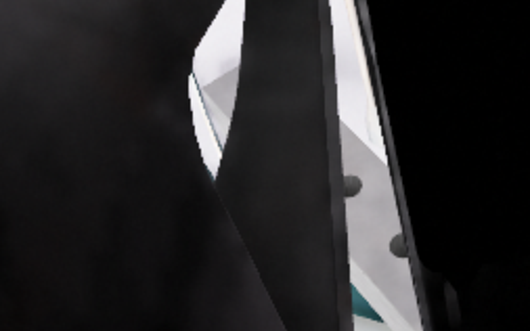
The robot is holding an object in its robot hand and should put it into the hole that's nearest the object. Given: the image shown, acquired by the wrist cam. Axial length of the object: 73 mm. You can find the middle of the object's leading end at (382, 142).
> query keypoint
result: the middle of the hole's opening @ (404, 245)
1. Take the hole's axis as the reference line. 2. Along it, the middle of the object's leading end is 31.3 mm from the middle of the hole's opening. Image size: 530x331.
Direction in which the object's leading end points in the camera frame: [0.09, 0.48, 0.87]
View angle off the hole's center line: 31°
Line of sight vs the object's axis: 32°
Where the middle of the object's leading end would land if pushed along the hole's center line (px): (401, 234)
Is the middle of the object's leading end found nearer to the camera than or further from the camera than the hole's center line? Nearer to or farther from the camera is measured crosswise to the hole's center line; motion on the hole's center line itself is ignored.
Further
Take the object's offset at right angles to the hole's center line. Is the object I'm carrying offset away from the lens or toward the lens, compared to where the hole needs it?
It's offset away from the lens.
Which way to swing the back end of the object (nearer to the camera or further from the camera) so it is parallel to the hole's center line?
Further
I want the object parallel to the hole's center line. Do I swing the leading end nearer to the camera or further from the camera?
Nearer
